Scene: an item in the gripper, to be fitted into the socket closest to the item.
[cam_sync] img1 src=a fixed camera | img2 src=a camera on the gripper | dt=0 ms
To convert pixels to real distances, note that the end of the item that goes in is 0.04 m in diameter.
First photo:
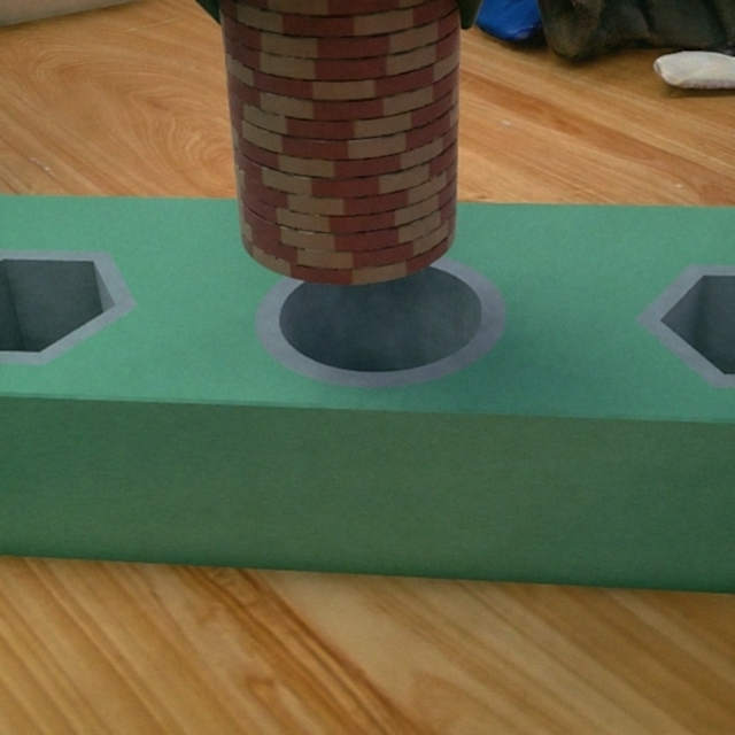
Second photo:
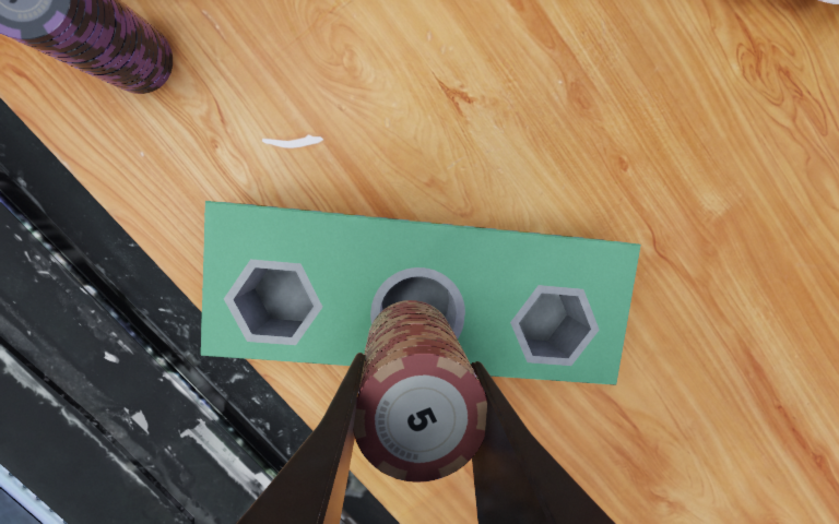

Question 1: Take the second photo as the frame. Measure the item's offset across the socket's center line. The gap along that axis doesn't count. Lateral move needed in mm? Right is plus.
5.8 mm
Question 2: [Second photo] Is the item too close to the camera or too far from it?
Too far
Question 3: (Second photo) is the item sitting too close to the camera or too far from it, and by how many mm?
too far from the camera, 5.8 mm
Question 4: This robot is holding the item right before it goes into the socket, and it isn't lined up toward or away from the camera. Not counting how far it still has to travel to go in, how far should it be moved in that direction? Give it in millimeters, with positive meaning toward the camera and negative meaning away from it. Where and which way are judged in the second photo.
+5.8 mm
